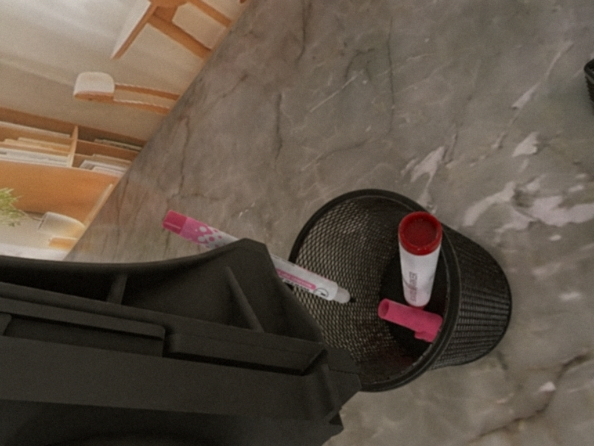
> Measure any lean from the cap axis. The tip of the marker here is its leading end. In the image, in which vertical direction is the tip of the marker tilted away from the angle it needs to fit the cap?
Down
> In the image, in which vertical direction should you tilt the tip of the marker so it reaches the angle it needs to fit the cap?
Up
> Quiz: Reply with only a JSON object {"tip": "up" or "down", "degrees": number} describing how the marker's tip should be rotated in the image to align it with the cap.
{"tip": "up", "degrees": 4}
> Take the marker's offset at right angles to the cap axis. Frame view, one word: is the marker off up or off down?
down
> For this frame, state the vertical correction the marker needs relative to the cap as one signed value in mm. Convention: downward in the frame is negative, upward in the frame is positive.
+1.7 mm
